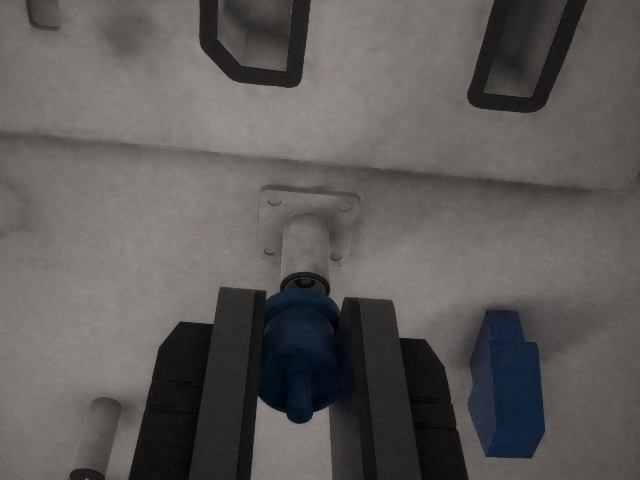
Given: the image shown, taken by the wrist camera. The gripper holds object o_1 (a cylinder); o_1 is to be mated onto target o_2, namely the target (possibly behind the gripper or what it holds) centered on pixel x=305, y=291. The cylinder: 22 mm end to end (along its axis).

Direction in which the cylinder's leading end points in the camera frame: [-0.04, -0.48, 0.88]
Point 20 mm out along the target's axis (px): [303, 391]
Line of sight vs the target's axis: 47°
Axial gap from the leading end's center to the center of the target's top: 4.2 mm
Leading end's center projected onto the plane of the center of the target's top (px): [299, 302]
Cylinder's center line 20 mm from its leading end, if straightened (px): [295, 427]
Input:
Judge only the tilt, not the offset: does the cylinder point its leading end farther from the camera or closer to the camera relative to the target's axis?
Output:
Farther
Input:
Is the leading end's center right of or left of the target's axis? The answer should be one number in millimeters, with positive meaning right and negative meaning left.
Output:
-1.0
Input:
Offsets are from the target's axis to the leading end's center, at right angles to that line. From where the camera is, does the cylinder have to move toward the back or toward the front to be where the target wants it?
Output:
front
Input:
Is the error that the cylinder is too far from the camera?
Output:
Yes
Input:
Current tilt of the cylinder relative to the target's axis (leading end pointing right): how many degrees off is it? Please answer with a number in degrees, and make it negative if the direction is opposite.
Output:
-2
